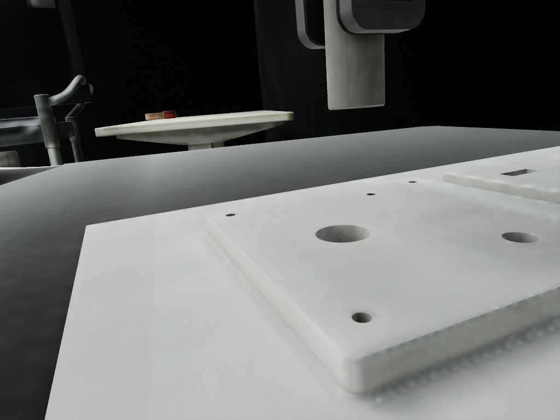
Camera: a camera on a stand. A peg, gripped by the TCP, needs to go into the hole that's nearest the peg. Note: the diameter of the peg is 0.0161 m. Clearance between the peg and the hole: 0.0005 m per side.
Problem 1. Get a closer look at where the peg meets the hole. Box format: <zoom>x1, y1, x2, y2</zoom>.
<zoom>210, 60, 480, 330</zoom>
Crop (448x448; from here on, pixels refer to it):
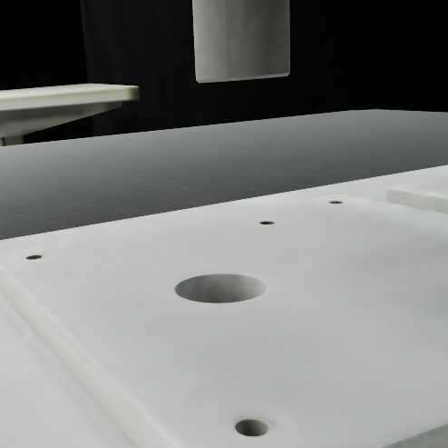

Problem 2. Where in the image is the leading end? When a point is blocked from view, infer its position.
(242, 79)

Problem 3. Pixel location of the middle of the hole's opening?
(220, 287)

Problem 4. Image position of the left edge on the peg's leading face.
(196, 83)

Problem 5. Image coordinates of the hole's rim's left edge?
(175, 288)

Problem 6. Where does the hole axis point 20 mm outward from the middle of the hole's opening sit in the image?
(216, 182)

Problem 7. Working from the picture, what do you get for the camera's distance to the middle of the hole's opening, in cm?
12.7 cm

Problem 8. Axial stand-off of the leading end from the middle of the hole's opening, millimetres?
37.9 mm

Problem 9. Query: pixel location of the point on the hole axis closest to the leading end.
(212, 81)

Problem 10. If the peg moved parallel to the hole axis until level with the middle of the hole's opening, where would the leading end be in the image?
(248, 286)

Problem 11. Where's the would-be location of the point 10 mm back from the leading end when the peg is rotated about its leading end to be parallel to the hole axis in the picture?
(240, 18)

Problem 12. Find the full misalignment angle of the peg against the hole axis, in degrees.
0
